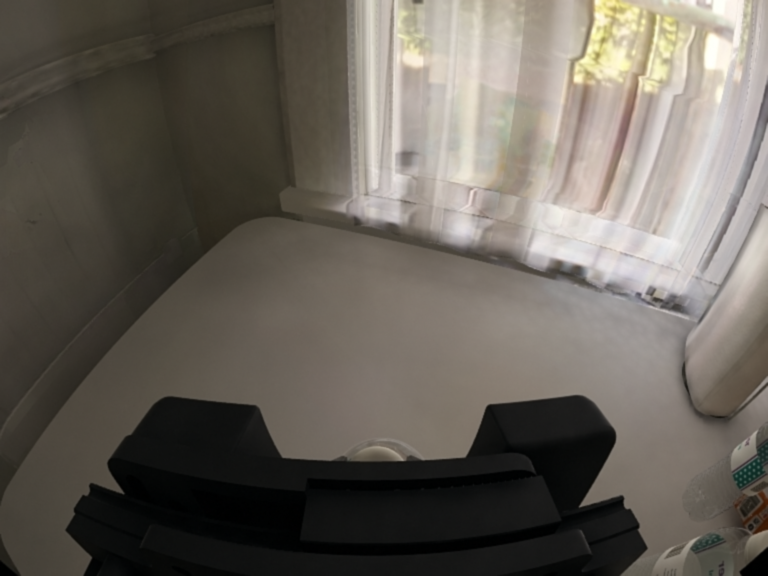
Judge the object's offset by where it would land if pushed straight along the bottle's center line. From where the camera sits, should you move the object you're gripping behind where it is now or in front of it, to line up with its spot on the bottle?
Behind
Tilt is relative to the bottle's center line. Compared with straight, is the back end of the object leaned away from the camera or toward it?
Toward the camera
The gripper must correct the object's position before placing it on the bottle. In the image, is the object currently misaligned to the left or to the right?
To the left
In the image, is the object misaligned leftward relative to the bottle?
Yes
